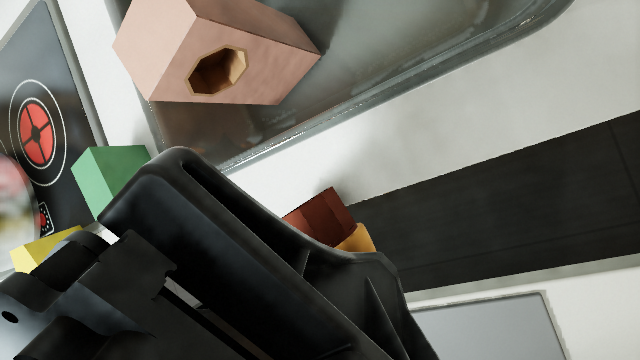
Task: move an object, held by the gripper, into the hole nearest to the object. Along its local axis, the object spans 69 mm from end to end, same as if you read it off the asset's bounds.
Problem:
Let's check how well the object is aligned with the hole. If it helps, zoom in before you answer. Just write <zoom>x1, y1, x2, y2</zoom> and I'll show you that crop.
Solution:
<zoom>120, 10, 430, 320</zoom>
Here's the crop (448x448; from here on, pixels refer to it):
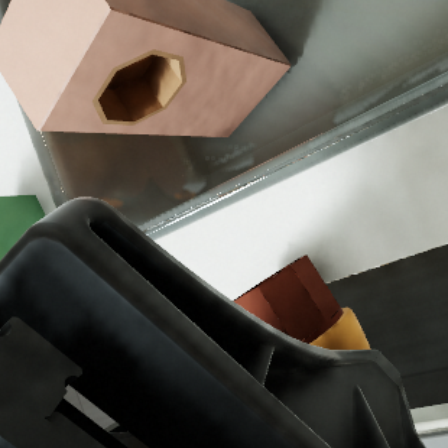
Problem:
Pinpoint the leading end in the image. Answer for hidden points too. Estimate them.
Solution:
(265, 278)
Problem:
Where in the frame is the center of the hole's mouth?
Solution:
(142, 90)
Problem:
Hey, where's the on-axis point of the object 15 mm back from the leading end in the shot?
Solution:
(290, 316)
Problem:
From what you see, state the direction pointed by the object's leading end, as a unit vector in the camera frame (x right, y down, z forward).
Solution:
[-0.56, -0.83, 0.02]
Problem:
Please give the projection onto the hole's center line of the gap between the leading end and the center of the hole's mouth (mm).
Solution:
81.5
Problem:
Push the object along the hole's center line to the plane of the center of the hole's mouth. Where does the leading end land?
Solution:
(138, 93)
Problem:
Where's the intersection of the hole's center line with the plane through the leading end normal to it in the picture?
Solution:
(270, 275)
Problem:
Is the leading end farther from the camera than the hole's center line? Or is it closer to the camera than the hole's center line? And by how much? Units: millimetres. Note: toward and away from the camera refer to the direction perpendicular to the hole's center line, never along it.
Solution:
0.2 mm farther
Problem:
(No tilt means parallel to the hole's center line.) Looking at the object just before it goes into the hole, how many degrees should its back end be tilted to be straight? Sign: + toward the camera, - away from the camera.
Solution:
+8°
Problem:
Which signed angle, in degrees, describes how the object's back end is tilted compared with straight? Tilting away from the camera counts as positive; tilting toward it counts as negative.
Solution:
+8°
